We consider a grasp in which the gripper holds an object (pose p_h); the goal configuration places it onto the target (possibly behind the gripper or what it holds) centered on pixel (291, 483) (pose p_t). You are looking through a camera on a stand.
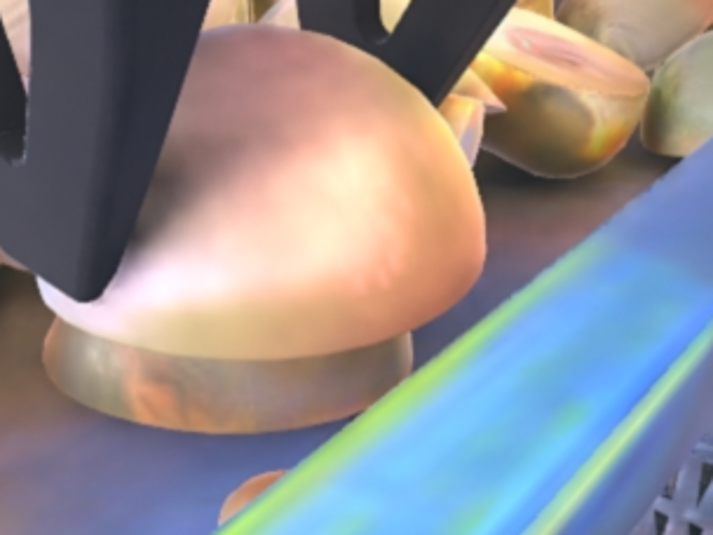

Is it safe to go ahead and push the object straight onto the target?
Yes. It's lined up and straight, so guide it straight on.
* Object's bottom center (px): (263, 254)
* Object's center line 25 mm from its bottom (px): (246, 39)
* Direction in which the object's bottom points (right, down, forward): [0.02, 0.78, 0.63]
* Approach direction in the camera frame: [0.02, 0.77, 0.64]
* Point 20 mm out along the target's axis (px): (282, 368)
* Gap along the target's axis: 36.3 mm
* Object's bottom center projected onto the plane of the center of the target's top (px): (282, 481)
